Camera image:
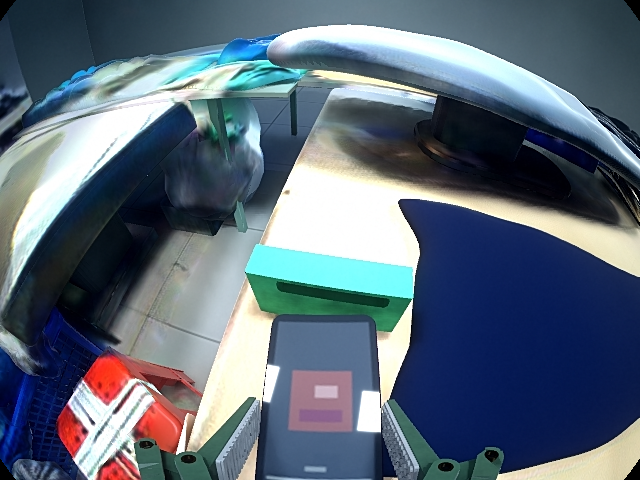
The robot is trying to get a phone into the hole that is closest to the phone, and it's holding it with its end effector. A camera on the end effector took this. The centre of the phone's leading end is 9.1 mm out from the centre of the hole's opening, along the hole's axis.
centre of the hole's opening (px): (332, 295)
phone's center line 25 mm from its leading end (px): (322, 347)
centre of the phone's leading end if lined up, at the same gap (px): (329, 307)
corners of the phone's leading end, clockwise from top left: (278, 312), (369, 312), (368, 317), (279, 317)
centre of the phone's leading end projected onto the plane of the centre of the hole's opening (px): (325, 305)
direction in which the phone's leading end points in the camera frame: [0.03, -0.72, 0.69]
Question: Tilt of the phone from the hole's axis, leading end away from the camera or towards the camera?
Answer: away
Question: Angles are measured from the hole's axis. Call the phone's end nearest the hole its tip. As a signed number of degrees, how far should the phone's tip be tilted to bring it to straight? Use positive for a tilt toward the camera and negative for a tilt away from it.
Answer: +4°
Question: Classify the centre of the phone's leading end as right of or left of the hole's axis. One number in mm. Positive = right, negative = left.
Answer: -3
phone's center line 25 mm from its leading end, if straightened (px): (317, 347)
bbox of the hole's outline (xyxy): [275, 280, 391, 308]
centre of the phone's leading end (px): (323, 315)
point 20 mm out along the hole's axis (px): (327, 321)
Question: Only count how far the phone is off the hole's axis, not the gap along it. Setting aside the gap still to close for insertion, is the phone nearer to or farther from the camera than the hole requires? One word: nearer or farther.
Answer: farther
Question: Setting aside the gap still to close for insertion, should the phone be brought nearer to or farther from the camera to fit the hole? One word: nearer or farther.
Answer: nearer
